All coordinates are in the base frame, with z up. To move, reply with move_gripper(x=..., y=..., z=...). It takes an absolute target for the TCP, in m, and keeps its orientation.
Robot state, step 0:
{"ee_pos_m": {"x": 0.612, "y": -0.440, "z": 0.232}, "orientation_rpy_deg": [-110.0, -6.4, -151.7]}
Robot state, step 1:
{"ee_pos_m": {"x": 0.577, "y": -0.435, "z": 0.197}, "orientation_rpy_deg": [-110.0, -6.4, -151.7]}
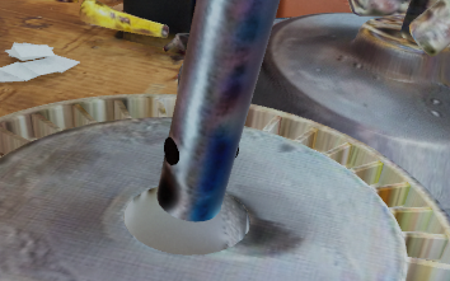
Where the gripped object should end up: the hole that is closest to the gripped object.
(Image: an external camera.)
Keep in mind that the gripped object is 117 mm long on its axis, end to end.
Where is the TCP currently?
{"x": 0.577, "y": -0.435, "z": 0.197}
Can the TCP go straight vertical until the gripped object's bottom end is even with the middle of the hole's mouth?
move_gripper(x=0.577, y=-0.435, z=0.193)
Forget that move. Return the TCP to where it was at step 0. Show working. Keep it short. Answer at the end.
Now at {"x": 0.577, "y": -0.435, "z": 0.197}
Move by {"x": 0.035, "y": -0.005, "z": 0.035}
x: 0.577 + 0.035 = 0.612
y: -0.435 - 0.005 = -0.440
z: 0.197 + 0.035 = 0.232
=> move_gripper(x=0.612, y=-0.440, z=0.232)
